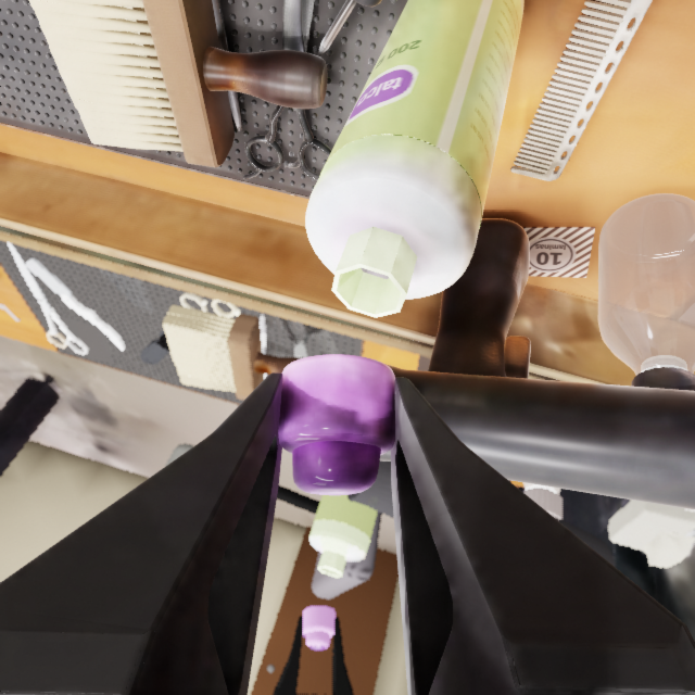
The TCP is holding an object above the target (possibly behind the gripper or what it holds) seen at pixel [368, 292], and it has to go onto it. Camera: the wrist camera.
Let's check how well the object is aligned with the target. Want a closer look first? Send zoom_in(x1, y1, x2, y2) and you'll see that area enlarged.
zoom_in(170, 160, 560, 550)
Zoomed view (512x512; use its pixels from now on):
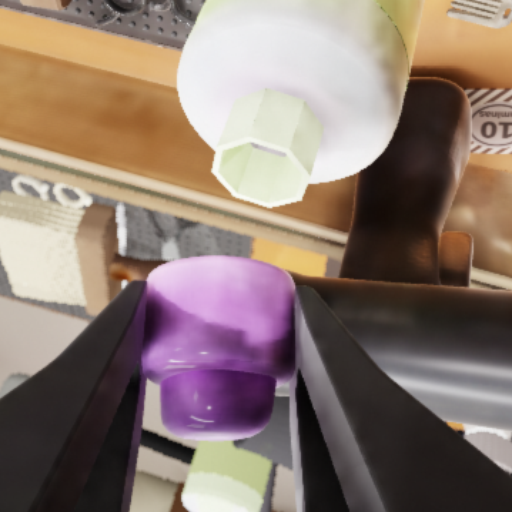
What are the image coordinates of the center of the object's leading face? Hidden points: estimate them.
(220, 281)
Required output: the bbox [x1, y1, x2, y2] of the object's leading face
[145, 252, 294, 304]
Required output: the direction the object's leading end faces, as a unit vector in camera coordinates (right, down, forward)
[0.01, -0.92, 0.39]
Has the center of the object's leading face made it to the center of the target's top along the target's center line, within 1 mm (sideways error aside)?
no
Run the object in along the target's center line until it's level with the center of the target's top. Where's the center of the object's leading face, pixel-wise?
(262, 161)
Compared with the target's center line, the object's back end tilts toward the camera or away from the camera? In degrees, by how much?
away, 9°
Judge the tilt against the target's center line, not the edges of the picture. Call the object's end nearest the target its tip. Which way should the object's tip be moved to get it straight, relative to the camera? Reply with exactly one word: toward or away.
away
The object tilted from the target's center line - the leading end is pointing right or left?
left
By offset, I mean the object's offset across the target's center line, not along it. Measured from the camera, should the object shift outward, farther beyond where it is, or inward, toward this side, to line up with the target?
Outward
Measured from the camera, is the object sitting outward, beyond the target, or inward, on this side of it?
Inward
